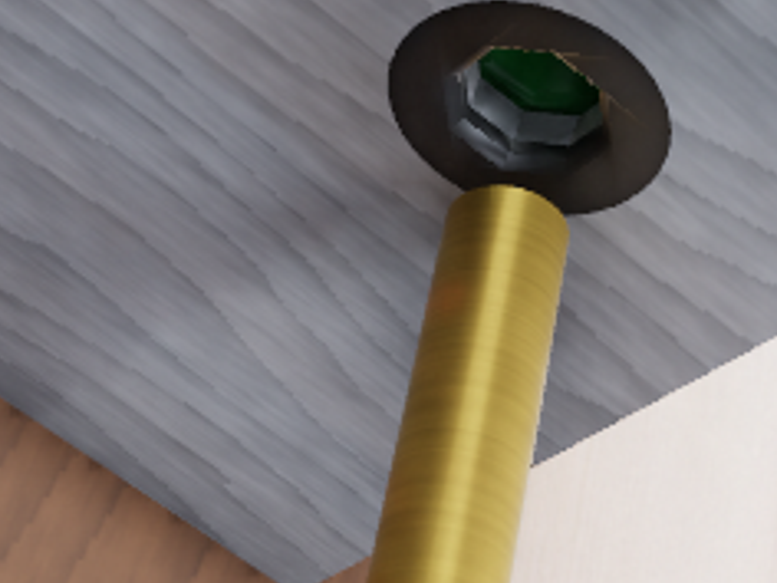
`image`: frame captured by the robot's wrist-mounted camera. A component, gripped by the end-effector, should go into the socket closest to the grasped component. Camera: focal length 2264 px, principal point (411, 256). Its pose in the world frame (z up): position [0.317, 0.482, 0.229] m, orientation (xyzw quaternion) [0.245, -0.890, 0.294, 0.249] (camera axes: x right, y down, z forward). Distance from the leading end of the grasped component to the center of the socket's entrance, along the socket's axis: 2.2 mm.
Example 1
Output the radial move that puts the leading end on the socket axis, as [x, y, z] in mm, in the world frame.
[4.5, 0.0, 6.6]

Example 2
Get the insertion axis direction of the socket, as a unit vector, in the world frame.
[0.00, -1.00, 0.01]

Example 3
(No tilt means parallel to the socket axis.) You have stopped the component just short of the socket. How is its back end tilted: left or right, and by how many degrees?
Right, 7°

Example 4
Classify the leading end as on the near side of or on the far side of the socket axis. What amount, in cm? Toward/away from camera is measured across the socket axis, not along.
Far side, 0.79 cm

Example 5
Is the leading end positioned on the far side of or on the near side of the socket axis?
Far side

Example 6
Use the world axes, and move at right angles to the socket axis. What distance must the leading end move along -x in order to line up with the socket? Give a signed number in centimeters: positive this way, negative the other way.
-0.45

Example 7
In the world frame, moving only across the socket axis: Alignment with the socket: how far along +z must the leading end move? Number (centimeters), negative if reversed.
0.66

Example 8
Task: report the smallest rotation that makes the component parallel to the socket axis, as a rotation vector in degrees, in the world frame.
[-4, 0, -6]

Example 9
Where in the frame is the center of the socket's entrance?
(528, 111)

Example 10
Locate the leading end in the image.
(508, 222)

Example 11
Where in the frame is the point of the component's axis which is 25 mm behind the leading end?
(445, 546)

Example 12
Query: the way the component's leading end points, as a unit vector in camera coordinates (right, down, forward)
[0.17, -0.74, 0.65]

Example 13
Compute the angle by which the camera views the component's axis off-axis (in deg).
48°

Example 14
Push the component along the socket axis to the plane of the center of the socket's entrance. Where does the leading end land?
(517, 198)

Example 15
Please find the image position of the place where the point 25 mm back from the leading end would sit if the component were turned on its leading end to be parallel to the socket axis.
(390, 531)
